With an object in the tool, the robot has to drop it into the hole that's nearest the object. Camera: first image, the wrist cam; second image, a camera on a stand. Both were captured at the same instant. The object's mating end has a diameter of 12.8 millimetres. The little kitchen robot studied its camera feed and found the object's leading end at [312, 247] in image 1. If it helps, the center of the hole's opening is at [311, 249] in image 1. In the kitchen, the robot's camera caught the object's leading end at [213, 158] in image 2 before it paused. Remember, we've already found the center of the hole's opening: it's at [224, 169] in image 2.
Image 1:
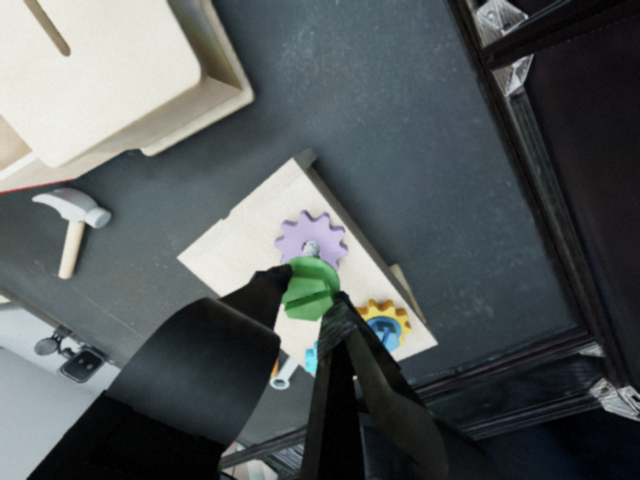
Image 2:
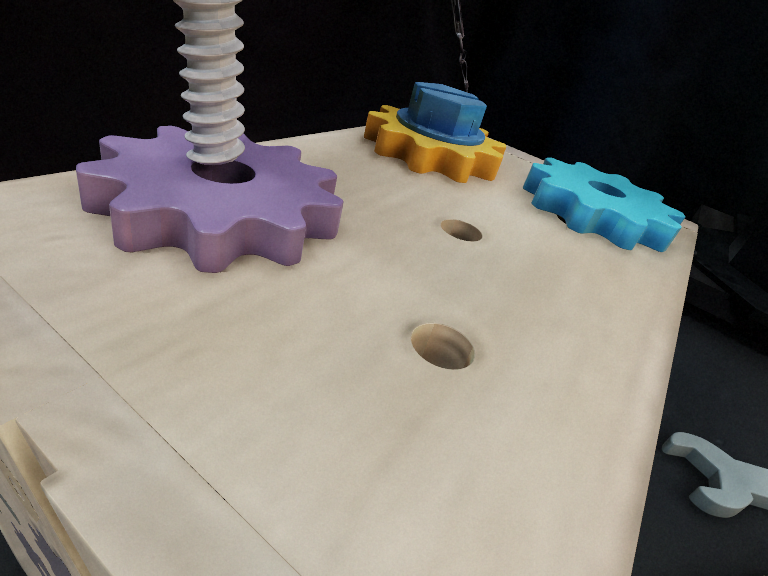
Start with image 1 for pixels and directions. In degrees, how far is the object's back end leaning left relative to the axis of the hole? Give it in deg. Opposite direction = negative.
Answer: -1

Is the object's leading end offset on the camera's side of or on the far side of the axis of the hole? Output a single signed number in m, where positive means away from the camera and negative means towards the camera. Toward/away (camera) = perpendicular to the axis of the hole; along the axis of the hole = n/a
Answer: -0.0023

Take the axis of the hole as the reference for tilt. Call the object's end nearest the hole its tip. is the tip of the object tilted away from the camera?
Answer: yes

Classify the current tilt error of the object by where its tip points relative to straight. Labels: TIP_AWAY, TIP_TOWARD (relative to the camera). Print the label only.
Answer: TIP_AWAY
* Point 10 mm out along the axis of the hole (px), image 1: [309, 255]
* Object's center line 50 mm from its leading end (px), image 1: [305, 287]
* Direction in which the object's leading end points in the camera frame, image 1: [0.03, -0.38, 0.93]
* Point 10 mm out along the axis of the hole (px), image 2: [225, 124]
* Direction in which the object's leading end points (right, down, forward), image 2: [-0.16, 0.81, 0.56]
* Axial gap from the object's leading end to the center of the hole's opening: 0.0020 m
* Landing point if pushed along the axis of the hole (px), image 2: [213, 167]
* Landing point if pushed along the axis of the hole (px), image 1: [312, 246]

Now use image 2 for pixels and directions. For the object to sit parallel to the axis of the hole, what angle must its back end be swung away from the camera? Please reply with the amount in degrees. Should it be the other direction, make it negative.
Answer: -1

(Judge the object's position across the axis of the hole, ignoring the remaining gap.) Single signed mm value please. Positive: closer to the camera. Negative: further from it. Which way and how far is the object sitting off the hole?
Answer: -0.9

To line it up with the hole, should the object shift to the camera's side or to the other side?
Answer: the camera's side

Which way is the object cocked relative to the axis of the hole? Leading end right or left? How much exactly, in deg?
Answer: Right, 4°

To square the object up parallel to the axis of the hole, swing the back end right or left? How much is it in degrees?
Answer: Right, 4°
